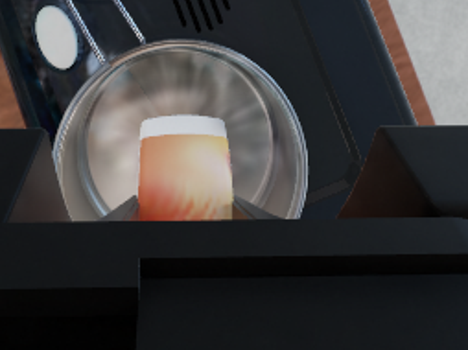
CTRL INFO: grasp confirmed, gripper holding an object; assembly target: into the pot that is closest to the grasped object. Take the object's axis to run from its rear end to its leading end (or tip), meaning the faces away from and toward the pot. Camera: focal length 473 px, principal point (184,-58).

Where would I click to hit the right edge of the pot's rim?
(301,163)
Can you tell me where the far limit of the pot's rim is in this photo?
(187,298)
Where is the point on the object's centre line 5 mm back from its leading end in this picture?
(183,210)
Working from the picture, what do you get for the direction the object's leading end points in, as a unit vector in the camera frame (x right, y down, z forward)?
[-0.03, 0.03, 1.00]
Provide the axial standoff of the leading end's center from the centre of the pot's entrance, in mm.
24.4
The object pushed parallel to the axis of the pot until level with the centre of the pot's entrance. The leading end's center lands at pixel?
(181,172)
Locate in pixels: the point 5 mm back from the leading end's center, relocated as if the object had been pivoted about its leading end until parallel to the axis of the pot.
(183,209)
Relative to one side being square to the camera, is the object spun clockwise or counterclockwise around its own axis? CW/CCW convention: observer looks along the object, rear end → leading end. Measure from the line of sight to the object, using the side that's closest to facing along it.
clockwise
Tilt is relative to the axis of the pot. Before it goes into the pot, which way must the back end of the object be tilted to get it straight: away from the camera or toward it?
The back end must be tilted 3° toward the camera.
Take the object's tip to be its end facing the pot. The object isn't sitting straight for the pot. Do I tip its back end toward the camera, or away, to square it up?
Toward
